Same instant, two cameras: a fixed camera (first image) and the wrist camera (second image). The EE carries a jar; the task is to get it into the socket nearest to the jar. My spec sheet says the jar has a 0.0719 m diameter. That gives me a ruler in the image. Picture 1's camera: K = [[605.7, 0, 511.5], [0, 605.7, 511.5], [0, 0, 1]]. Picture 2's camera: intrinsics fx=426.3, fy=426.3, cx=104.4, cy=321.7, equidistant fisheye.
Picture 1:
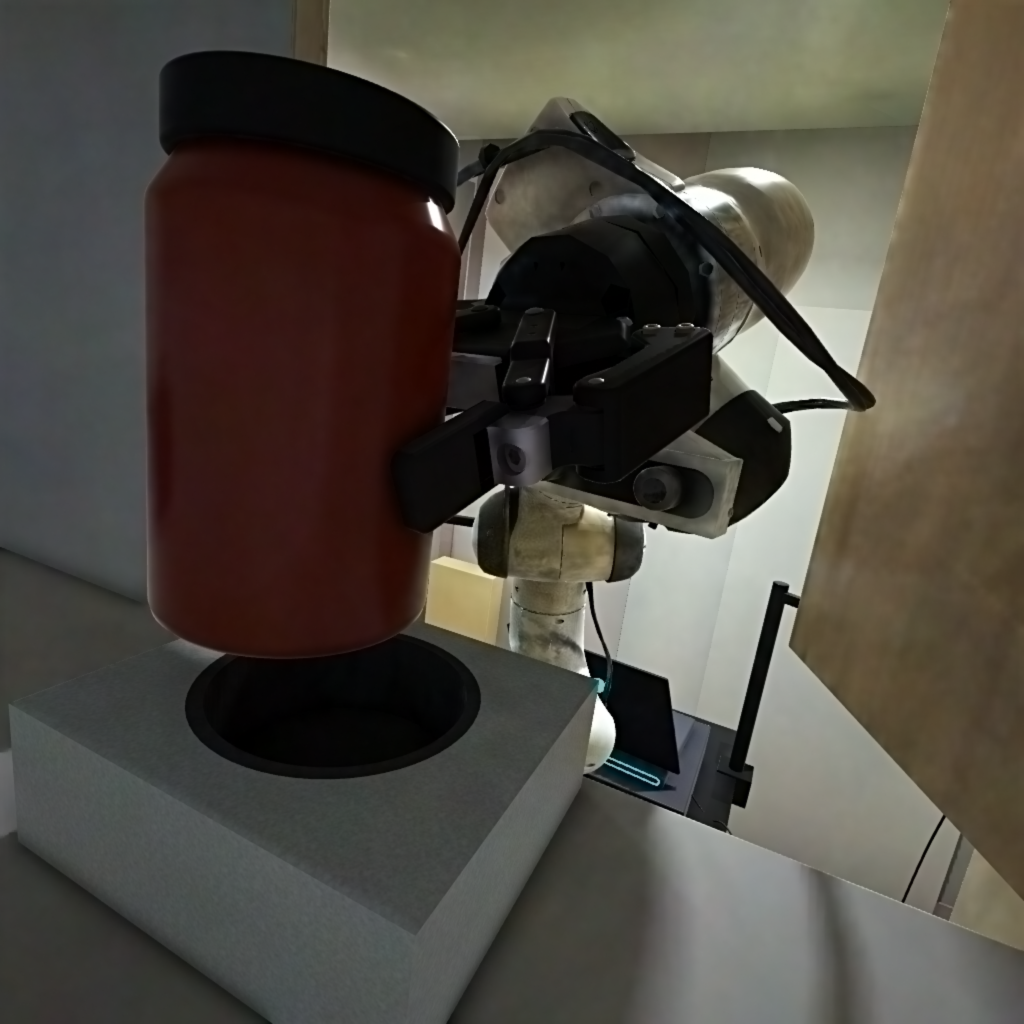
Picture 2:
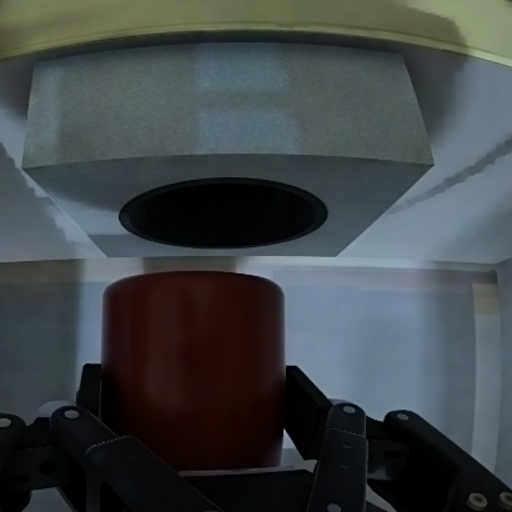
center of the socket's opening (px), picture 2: [223, 221]
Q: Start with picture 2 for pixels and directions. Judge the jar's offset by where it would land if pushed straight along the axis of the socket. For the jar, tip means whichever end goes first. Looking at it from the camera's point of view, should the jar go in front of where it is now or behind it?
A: front
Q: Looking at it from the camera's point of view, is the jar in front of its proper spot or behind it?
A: behind
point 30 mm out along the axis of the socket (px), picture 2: [225, 297]
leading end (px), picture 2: [193, 287]
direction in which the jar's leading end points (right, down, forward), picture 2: [0.02, -1.00, 0.09]
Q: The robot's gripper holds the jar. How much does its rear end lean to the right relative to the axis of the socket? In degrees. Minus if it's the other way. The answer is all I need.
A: 0
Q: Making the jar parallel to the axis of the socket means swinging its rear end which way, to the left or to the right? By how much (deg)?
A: 0°
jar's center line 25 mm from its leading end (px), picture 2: [193, 351]
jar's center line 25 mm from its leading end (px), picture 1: [300, 518]
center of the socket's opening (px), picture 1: [342, 686]
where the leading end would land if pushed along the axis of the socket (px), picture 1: [292, 682]
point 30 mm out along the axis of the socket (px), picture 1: [349, 591]
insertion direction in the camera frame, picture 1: [-0.13, 0.97, 0.23]
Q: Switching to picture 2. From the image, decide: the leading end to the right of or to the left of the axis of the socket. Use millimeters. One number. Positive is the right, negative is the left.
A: -13
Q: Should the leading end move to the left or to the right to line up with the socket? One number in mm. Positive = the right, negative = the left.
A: 13
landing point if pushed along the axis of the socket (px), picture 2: [192, 227]
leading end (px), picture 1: [296, 603]
